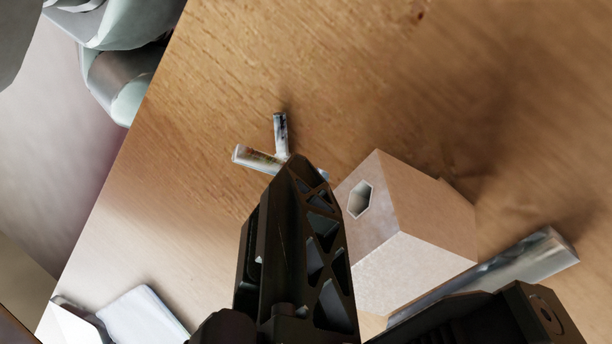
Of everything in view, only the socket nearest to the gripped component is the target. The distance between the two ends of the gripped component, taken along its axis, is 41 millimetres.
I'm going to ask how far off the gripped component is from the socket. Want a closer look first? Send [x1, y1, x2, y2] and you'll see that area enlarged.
[210, 40, 420, 250]
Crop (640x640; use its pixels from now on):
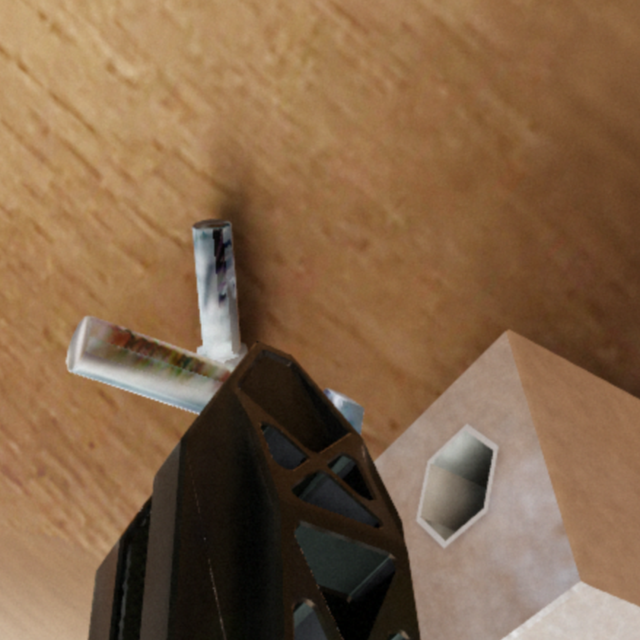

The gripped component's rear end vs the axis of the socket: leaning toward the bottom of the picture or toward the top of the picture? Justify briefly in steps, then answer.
Leading end at [342, 433]
30 mm back along its center line: [155, 368]
If it were straight, that would be at [155, 351]
The difference has a component of 16.2 px toward the bottom of the picture
At about 7.68 px/mm, that's 16.2 / 7.68 = 2.1 mm
Its rear end leans asin(2.1 / 30) = 4° that way, so its leading end points toward the top of the picture
So: down

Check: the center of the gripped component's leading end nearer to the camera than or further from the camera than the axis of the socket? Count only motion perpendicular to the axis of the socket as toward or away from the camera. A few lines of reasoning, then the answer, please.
Leading end at [342, 433], socket at [455, 484]
Gap along the axis ≈ 19.8 mm
Pushed straight in, it lands at [449, 481]
Its miss has a component of 7.2 px further from the camera
Scale that way ≈ 3.75 px/mm
Offset = 7.2 / 3.75 = 1.9 mm
So: further

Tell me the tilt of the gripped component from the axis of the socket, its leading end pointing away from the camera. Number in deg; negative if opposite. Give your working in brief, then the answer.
Leading end at [342, 433]
30 mm back along its center line: [155, 368]
If it were straight, that would be at [155, 351]
The difference has a component of 5.2 px nearer to the camera
At about 2.12 px/mm, that's 5.2 / 2.12 = 2.5 mm
Its rear end leans asin(2.5 / 30) = 5° that way, so its leading end points further from the camera
So: 5

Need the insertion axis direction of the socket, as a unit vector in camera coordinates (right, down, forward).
[0.84, 0.37, 0.40]

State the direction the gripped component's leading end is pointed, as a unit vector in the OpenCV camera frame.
[0.83, 0.29, 0.48]

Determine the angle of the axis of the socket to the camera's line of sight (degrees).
56

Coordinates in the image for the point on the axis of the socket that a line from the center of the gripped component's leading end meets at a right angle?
[347, 436]
